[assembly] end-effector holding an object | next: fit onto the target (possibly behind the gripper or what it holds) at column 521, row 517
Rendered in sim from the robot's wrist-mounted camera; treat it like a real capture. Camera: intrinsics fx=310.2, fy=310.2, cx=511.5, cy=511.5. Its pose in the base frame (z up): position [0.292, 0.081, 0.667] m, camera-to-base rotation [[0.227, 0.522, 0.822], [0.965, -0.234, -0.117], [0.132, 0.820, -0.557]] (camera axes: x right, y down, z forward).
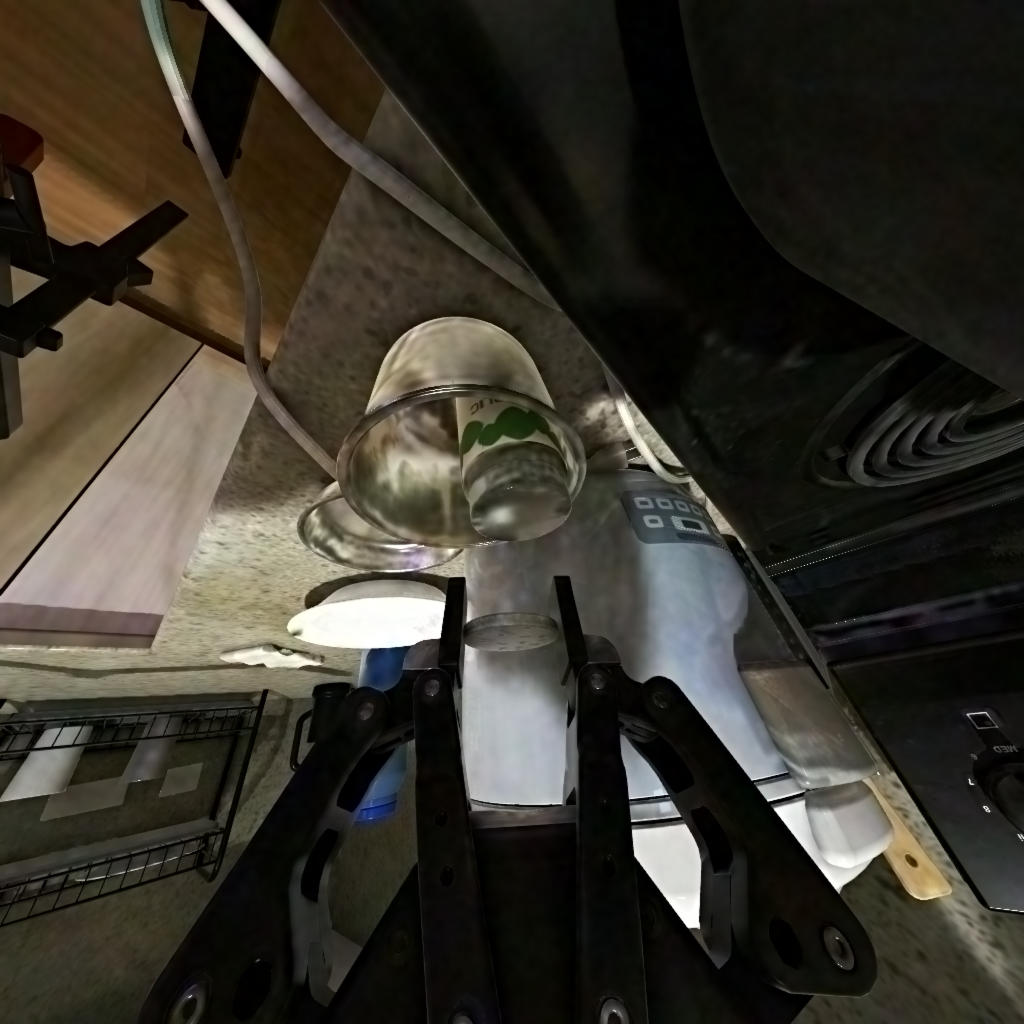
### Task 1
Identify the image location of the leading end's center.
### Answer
(510, 627)
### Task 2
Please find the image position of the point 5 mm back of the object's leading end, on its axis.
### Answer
(510, 639)
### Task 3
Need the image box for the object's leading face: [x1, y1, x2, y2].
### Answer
[462, 611, 557, 639]
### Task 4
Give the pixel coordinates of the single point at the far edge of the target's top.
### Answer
(523, 542)
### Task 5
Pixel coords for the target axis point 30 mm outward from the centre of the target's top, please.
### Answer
(534, 589)
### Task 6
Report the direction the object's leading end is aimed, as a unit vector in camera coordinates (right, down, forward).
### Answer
[-0.05, -0.80, 0.59]
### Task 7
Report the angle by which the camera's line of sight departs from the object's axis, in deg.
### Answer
74°
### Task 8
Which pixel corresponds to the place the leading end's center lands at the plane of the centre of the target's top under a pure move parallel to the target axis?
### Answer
(500, 552)
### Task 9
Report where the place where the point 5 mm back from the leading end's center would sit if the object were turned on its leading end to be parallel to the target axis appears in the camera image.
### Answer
(511, 639)
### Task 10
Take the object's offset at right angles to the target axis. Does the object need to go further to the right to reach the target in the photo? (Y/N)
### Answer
Y
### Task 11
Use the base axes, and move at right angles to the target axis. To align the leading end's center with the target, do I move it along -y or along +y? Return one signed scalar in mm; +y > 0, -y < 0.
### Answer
+15
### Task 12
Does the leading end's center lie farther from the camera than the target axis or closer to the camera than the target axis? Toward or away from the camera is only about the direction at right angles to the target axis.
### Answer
farther
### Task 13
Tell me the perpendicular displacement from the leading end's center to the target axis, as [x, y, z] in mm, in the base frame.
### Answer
[-25.0, 15.5, 0.0]
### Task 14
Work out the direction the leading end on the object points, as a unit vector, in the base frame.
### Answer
[0.06, 0.07, -1.00]
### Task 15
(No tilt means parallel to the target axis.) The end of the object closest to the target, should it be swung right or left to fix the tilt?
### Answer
It should be swung left.
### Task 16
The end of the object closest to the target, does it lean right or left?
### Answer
It leans right.
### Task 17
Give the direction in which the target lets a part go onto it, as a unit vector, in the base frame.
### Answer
[0.00, 0.00, -1.00]
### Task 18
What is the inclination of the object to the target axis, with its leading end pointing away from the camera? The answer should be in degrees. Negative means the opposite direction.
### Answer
+3
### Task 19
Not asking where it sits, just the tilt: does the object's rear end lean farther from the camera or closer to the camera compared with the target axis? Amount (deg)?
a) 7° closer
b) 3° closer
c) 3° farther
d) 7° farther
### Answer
b
